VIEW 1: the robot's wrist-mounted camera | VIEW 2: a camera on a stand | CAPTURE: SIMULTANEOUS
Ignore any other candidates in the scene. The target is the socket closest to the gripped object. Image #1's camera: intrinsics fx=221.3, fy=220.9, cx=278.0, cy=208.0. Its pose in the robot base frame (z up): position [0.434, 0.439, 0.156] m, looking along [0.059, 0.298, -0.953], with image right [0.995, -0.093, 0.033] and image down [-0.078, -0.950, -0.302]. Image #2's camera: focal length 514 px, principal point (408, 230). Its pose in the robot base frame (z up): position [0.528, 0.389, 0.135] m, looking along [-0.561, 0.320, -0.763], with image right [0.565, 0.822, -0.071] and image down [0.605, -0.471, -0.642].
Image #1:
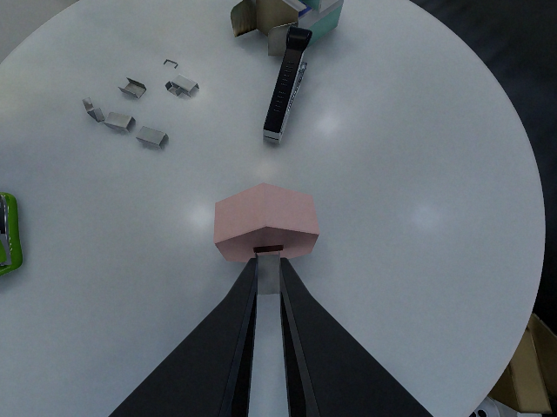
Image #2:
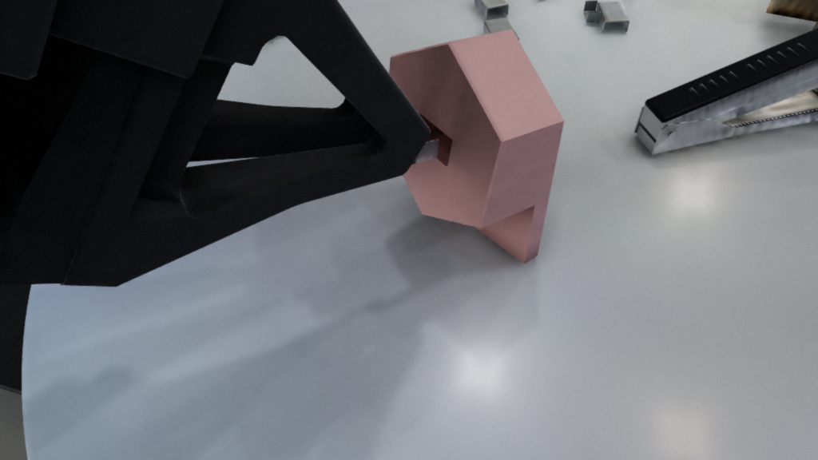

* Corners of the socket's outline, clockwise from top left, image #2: (419, 112), (452, 140), (447, 167), (415, 139)
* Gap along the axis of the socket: 2 mm
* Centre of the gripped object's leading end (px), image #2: (425, 140)
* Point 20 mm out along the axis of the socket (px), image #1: (271, 289)

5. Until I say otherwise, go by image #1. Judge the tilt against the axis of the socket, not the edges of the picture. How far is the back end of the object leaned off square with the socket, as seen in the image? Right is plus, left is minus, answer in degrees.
-4°

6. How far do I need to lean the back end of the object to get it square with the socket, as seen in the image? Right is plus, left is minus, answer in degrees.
4°
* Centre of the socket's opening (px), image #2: (433, 139)
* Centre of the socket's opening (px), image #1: (268, 249)
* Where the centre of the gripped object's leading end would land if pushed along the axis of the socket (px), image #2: (432, 138)
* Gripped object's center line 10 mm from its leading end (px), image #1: (268, 273)
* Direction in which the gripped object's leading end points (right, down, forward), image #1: [-0.03, -0.86, 0.51]
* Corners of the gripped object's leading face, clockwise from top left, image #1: (254, 252), (279, 250), (280, 254), (257, 256)

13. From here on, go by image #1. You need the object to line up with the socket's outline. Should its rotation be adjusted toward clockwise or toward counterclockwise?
It should be adjusted toward clockwise.
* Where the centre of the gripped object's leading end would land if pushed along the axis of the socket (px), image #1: (267, 248)
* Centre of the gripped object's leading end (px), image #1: (267, 253)
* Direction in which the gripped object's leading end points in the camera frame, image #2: [0.85, -0.27, 0.45]

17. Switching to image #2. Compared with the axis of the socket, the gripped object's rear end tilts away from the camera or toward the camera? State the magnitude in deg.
Away, 2 degrees
